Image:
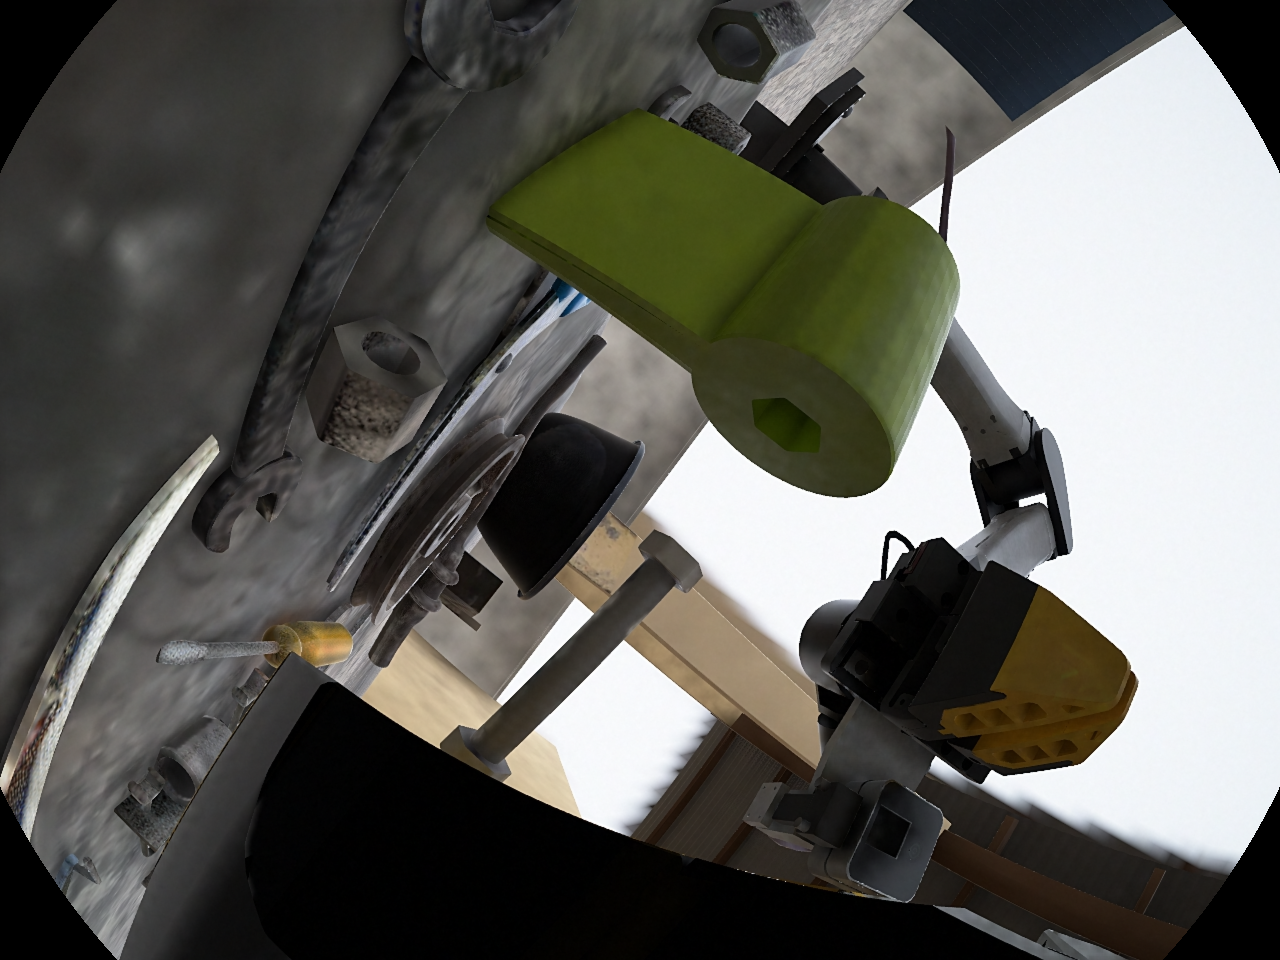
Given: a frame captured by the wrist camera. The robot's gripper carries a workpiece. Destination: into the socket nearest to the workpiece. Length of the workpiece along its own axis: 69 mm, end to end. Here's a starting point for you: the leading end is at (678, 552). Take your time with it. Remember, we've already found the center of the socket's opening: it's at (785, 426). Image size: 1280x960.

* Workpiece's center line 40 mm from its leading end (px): (503, 732)
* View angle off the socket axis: 58°
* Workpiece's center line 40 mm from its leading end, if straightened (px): (528, 753)
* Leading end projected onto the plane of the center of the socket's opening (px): (768, 421)
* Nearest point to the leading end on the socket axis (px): (696, 561)
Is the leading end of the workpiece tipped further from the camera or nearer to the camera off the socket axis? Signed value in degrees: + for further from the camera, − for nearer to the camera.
0
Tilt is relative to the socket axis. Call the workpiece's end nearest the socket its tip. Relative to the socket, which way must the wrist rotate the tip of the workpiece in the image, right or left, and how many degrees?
Left, 7 degrees
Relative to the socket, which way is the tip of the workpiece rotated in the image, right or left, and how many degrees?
Right, 7 degrees
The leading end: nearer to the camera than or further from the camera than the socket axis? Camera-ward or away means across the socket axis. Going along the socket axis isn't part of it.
Further
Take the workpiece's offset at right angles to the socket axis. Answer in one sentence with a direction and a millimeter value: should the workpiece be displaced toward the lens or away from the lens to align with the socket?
It should be displaced 2.1 mm toward the lens.
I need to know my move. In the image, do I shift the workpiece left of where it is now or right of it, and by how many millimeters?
Right of it, 3.1 mm
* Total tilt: 7°
